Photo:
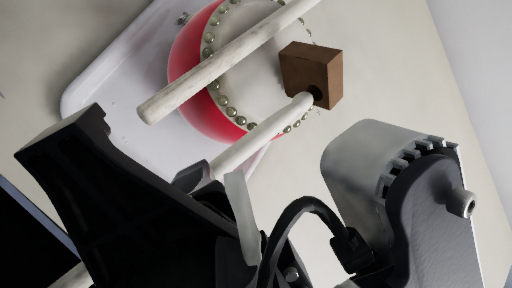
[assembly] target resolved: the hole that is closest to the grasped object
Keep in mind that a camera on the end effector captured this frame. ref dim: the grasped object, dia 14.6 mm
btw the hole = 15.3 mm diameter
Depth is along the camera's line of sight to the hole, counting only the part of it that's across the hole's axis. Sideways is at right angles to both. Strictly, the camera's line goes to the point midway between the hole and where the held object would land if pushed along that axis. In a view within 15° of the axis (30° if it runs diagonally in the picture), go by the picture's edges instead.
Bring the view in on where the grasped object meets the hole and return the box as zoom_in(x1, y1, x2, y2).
zoom_in(250, 50, 350, 150)
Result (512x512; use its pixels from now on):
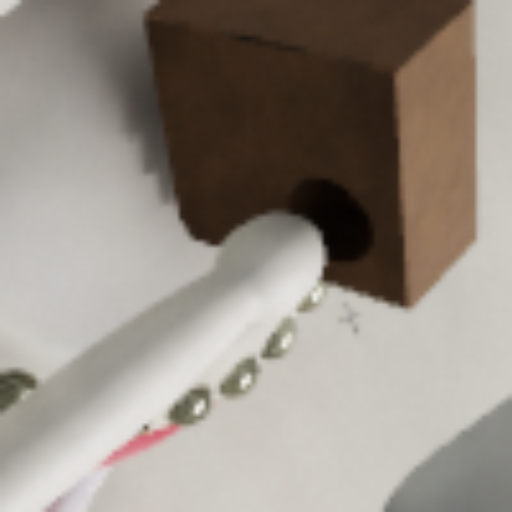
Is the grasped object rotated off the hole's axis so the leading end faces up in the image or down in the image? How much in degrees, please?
down, 5 degrees
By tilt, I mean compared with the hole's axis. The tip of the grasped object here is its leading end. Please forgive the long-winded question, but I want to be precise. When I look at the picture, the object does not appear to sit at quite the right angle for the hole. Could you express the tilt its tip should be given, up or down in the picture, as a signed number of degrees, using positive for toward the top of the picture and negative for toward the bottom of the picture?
+5°
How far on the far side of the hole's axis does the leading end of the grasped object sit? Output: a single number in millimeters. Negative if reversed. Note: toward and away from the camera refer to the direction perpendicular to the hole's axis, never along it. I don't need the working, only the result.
1.9
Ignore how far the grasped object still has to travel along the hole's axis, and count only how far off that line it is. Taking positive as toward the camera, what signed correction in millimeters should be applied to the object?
+1.9 mm
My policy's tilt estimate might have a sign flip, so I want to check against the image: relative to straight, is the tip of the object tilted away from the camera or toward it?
The tip is tilted toward the camera.
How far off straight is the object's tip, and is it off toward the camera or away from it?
7°, toward the camera
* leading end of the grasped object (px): [311, 232]
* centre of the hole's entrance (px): [329, 220]
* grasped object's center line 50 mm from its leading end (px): [73, 420]
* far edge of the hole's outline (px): [306, 243]
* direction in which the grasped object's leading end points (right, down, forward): [0.74, -0.59, 0.33]
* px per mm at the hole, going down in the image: 6.5
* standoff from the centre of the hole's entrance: 2.5 mm
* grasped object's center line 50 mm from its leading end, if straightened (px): [106, 429]
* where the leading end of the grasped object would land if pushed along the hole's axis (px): [320, 223]
